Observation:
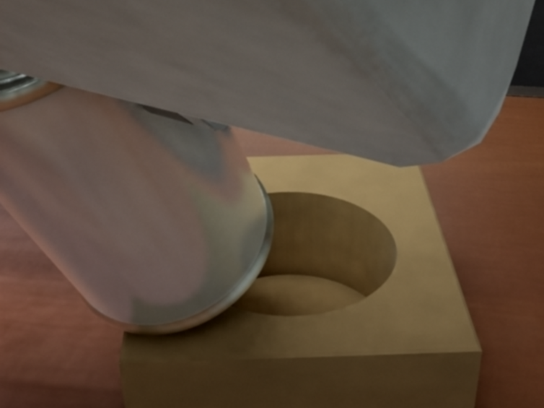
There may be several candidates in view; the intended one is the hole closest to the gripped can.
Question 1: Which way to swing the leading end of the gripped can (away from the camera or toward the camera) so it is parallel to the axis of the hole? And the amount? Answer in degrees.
Toward, 23°
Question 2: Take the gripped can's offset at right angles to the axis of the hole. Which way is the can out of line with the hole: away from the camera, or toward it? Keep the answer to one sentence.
It is out of line toward the camera.
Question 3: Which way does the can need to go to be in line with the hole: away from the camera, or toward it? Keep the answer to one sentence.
It needs to go away from the camera.
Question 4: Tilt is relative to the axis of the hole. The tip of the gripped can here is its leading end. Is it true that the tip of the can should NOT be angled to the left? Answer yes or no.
no
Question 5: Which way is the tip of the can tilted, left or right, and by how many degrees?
Right, 15 degrees
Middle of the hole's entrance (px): (289, 247)
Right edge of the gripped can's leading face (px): (274, 219)
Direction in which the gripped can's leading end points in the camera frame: [0.25, 0.55, 0.80]
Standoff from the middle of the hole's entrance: 12.2 mm
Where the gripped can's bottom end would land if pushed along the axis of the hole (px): (175, 278)
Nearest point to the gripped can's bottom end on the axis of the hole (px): (289, 210)
